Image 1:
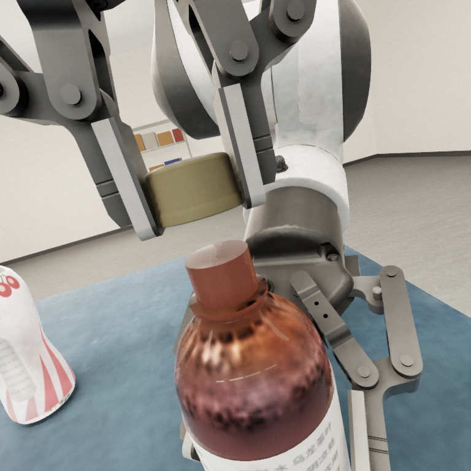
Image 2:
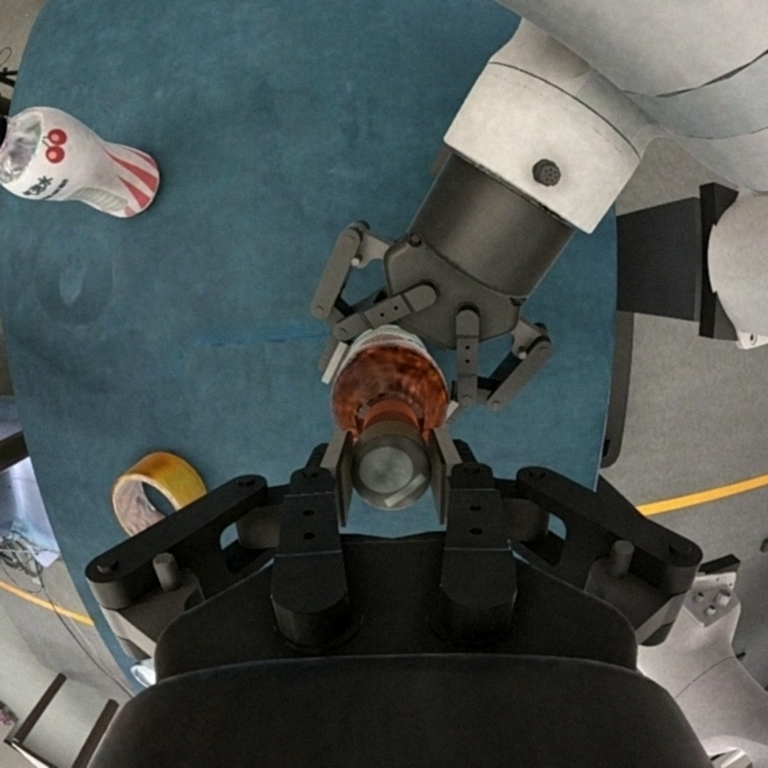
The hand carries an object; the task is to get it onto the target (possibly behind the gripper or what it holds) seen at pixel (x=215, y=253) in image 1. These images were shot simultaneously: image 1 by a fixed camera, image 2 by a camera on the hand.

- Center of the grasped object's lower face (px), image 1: [202, 214]
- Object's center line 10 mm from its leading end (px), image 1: [193, 186]
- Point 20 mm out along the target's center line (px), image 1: [200, 202]
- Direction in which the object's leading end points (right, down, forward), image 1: [0.27, 0.94, 0.20]
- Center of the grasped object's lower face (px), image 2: [390, 458]
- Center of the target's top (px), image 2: [391, 437]
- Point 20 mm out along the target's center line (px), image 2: [392, 456]
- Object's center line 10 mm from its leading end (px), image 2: [391, 466]
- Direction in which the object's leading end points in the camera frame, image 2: [0.00, -0.14, 0.99]
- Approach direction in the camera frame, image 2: [0.00, -0.23, 0.97]
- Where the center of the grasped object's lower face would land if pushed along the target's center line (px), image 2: [390, 443]
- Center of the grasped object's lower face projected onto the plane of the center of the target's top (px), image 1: [215, 255]
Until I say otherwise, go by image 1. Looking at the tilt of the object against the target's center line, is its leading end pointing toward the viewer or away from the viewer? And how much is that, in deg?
5° toward
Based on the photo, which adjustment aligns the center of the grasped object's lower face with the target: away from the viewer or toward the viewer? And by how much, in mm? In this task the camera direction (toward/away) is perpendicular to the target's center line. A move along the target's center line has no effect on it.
2 mm away
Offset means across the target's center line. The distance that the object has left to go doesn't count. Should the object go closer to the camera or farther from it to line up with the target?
Farther
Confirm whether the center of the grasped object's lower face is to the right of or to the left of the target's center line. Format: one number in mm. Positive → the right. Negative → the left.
-1
